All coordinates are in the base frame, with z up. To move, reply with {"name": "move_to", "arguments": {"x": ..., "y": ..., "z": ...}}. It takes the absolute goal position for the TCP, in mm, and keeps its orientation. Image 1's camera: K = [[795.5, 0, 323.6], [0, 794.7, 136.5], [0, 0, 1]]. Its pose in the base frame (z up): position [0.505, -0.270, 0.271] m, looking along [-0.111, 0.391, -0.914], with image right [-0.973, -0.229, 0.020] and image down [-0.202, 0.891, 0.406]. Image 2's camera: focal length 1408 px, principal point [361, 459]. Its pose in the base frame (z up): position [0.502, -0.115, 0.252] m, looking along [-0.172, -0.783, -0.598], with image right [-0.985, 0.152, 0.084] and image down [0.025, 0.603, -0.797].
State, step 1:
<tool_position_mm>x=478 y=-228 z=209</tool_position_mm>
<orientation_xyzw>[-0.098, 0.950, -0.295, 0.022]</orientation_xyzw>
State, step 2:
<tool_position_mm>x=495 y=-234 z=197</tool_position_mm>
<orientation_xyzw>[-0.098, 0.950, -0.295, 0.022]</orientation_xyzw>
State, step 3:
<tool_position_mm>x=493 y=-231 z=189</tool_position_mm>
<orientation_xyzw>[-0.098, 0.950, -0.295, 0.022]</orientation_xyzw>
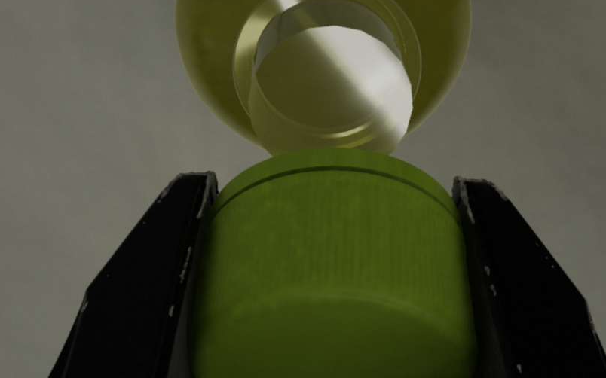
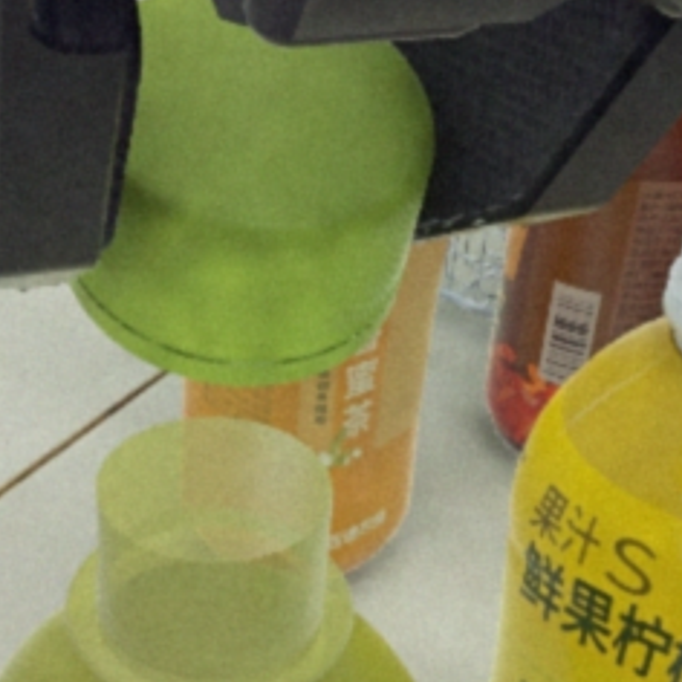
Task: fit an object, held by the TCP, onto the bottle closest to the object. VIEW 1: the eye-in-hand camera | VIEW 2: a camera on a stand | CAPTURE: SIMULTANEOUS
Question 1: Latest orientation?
[-0.098, 0.950, -0.295, 0.022]
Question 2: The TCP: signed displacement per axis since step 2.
x=-2 y=3 z=-8
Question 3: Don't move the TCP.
{"name": "move_to", "arguments": {"x": 493, "y": -231, "z": 189}}
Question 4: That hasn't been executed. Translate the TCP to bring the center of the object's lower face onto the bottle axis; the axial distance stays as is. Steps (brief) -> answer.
Now at x=493 y=-231 z=189
Move by x=1 y=-5 z=0
x: 493 + 1 = 494
y: -231 - 5 = -236
z: 189 + 0 = 189
So: {"name": "move_to", "arguments": {"x": 494, "y": -236, "z": 189}}
